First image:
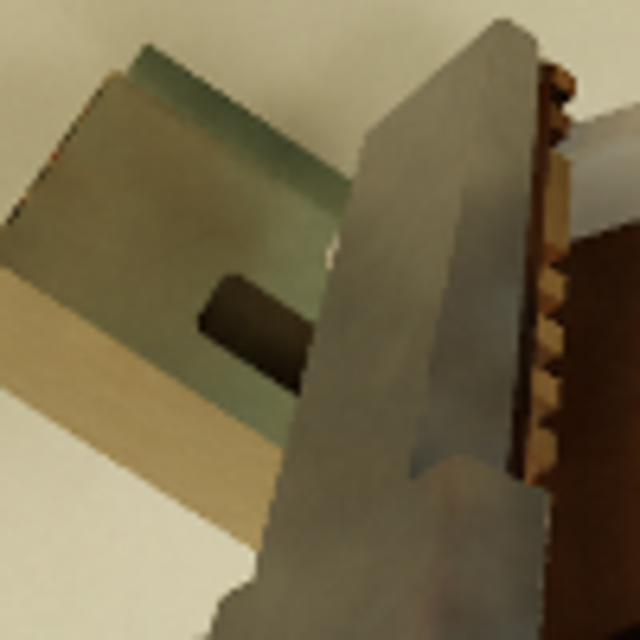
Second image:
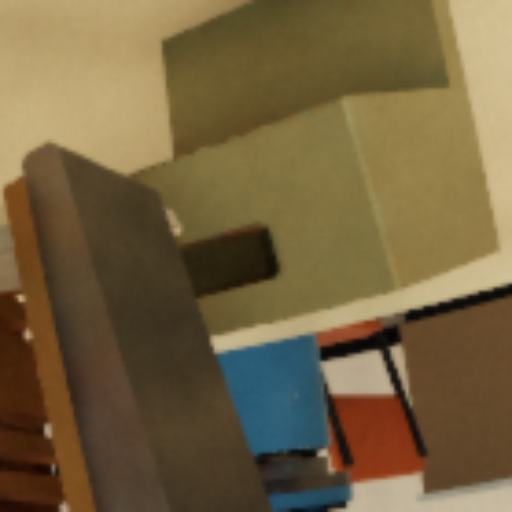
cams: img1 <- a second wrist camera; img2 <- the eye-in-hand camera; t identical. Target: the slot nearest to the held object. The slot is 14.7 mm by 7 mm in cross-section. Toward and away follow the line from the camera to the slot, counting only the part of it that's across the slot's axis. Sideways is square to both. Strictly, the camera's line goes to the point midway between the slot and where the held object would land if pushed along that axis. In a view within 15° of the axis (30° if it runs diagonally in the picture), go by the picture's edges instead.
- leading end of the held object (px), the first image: (342, 267)
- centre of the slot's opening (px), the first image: (278, 341)
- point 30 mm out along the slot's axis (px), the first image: (405, 230)
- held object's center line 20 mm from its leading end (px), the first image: (468, 222)
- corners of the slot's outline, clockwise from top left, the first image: (228, 266), (362, 355), (328, 417), (191, 327)
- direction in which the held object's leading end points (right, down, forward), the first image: [-0.49, 0.22, 0.84]
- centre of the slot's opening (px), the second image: (224, 261)
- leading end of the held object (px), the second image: (168, 228)
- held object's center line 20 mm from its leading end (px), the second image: (78, 246)
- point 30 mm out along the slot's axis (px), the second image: (49, 298)
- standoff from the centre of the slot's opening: 9.1 mm
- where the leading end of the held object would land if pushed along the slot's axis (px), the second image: (215, 220)
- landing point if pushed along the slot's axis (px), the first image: (307, 298)
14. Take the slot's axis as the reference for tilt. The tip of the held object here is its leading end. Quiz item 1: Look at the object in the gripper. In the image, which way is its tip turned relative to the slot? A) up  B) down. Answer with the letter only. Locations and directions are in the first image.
A
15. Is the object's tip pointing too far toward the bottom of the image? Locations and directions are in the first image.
No
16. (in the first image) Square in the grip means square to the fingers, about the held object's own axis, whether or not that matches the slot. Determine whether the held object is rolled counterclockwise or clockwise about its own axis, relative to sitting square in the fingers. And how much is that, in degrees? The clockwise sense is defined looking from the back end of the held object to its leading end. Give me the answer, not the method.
8 degrees counterclockwise
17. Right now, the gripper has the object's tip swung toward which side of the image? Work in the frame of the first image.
Left
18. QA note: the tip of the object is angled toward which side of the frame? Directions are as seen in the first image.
Left
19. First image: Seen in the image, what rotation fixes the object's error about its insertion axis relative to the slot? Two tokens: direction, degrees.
clockwise 18
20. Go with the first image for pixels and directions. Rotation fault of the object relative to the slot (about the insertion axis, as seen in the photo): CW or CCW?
CCW
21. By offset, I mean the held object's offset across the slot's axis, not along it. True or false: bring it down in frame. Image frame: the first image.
True
